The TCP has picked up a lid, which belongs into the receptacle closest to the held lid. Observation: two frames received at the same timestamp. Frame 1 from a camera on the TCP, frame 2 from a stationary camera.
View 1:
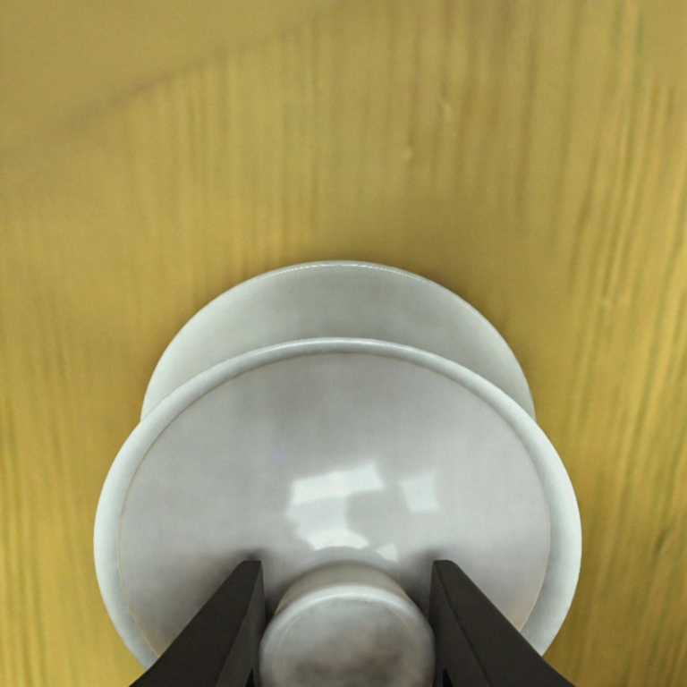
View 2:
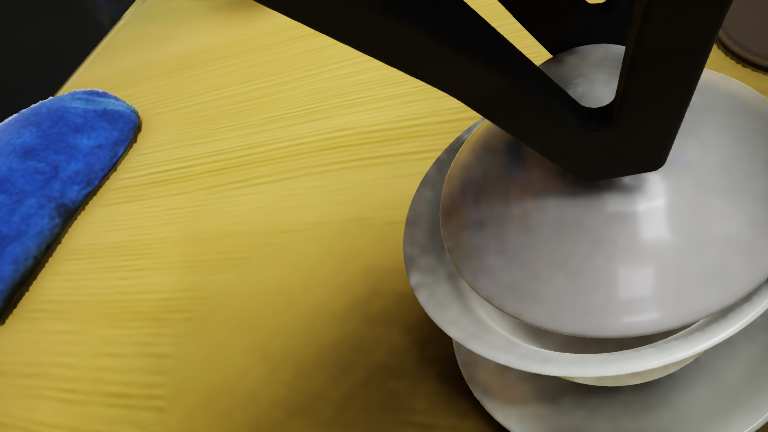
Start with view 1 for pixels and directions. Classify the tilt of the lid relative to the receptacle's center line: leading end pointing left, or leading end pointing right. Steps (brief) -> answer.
Leading end at (336, 551)
20 mm back along its center line: (344, 627)
If it were straight, that would be at (337, 630)
The difference has a component of 7.3 px right
At about 6.68 px/mm, that's 7.3 / 6.68 = 1.1 mm
Its back end leans asin(1.1 / 20) = 3° that way, so its leading end points left
=> Left
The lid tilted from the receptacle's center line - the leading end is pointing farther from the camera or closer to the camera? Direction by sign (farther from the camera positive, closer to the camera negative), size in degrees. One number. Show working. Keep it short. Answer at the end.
If it were straight, the lid would be seen about 35° from end-on
It's seen about 33° from end-on
Its back end leans 35 - 33 = 2° closer to the camera, so its leading end points farther from the camera
=> +2
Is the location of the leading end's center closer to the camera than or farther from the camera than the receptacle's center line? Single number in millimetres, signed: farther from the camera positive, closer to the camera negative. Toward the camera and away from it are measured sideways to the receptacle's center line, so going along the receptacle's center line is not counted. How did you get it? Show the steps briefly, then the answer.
View 1: leading end at (336, 551), receptacle at (336, 566)
View 2: leading end at (602, 184), receptacle at (579, 195)
Let g be the gap along the axis, d the offset away from view 1's camera, and s the offset to the right in view 1
s ≈ 0.0 mm
In view 1 it looks -2.5 mm out along the axis: 0.59 g + 0.81 d = -2.5
In view 2 it looks 5.2 mm across the axis (right is positive): -0.97 d - 0.22 s = 5.2
Solving: g = 3.1 mm, d = -5.4 mm
=> -5.4
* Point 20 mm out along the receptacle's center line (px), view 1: (336, 645)
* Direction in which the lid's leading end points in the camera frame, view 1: [-0.06, -0.31, 0.95]
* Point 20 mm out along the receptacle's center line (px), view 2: (561, 132)
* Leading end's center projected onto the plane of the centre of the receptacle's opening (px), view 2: (604, 193)
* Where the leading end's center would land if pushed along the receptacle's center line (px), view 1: (336, 540)
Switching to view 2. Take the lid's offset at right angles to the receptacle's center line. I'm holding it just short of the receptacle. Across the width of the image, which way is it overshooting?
To the right.
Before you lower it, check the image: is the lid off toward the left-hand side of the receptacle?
No
